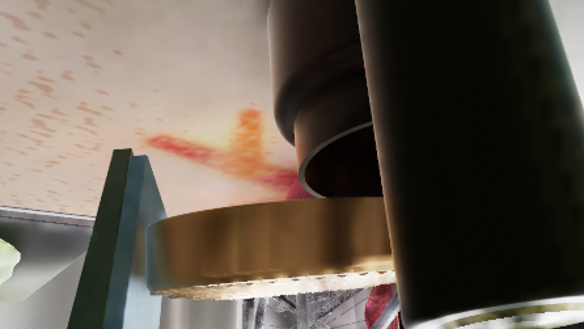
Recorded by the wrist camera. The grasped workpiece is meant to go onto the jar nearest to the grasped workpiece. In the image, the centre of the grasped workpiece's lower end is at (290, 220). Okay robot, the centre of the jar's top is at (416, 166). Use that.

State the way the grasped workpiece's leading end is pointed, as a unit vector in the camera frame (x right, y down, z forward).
[-0.08, -0.97, 0.23]
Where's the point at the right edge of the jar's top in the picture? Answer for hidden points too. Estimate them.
(538, 151)
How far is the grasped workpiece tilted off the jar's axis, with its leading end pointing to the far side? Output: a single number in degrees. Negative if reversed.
-11.7
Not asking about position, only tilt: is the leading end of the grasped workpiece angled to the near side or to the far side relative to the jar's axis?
near side
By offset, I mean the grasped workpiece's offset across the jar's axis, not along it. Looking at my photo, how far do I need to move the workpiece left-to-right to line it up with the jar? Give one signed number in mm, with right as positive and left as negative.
+26 mm
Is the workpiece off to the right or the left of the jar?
It's off to the left.
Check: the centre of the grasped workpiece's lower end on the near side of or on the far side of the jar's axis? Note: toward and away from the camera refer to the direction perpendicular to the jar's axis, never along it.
far side
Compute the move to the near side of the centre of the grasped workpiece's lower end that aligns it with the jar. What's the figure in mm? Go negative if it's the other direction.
3
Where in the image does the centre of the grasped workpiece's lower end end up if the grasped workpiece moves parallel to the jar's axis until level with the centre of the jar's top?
(287, 187)
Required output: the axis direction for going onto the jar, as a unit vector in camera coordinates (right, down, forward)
[-0.09, -0.90, 0.43]
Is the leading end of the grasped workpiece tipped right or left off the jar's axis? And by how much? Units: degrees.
1.4° right
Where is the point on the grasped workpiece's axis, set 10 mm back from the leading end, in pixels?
(293, 271)
